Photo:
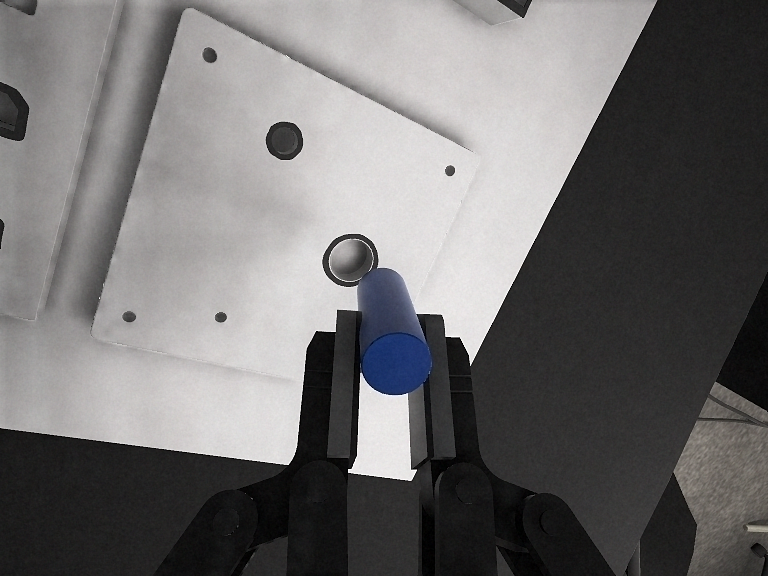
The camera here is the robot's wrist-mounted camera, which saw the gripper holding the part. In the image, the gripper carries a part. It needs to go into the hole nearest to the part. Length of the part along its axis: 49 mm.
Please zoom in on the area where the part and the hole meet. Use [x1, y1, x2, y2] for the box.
[320, 160, 530, 370]
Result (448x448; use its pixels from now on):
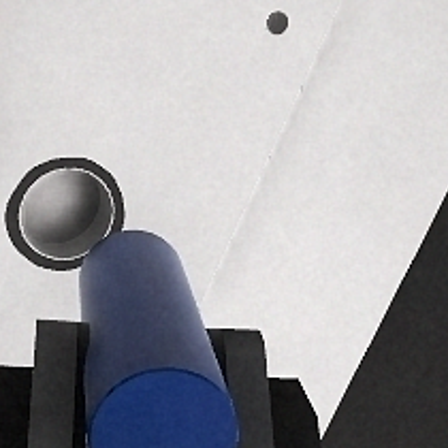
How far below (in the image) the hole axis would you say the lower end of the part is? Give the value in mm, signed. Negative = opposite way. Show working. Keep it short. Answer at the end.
Leading end at [131, 279], hole at [67, 214]
Gap along the axis ≈ 32.6 mm
Pushed straight in, it lands at [77, 213]
Its miss has a component of 0.3 px toward the top of the picture
Scale that way ≈ 5.28 px/mm
Offset = 0.3 / 5.28 = 0.1 mm
Answer: -0.1
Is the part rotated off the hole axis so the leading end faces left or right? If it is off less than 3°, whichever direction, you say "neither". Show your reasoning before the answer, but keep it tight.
Leading end at [131, 279]
30 mm back along its center line: [148, 362]
If it were straight, that would be at [204, 366]
The difference has a component of 54.0 px left
At about 7.68 px/mm, that's 54.0 / 7.68 = 7.0 mm
Its back end leans asin(7.0 / 30) = 13° that way, so its leading end points right
Answer: Right
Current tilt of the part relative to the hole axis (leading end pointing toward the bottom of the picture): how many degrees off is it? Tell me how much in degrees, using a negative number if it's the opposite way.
3
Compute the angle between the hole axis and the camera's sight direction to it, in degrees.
23°
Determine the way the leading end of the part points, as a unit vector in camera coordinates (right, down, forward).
[-0.07, -0.33, 0.94]
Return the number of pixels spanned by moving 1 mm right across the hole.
5.4
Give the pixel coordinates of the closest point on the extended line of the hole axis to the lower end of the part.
[119, 281]
